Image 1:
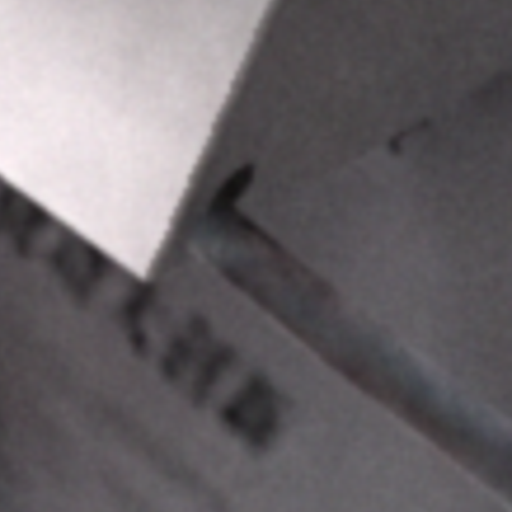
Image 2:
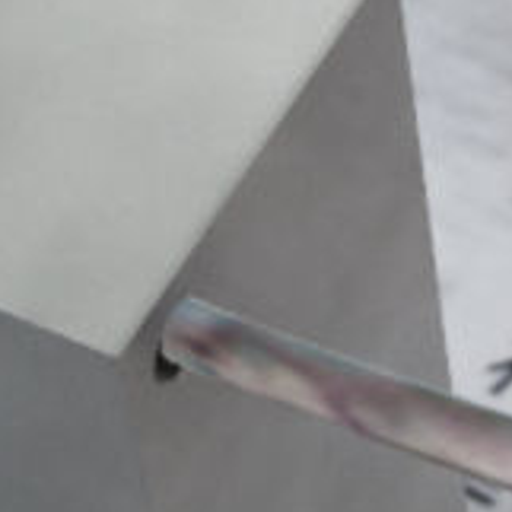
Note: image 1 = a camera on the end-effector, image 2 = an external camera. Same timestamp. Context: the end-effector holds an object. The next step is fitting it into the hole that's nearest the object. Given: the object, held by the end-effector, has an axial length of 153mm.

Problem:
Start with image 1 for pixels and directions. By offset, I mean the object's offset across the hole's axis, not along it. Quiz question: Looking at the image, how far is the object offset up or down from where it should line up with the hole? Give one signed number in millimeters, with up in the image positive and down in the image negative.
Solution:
-3.1 mm

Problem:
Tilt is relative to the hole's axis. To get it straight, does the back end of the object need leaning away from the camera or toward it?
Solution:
Away from the camera

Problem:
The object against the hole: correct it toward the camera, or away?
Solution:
away

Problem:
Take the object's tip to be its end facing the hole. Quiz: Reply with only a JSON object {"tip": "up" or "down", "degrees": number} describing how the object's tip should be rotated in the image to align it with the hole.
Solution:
{"tip": "down", "degrees": 2}

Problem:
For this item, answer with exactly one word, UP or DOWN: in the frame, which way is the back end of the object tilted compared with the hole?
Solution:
DOWN

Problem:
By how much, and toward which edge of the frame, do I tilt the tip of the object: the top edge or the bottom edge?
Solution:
2° toward the bottom edge
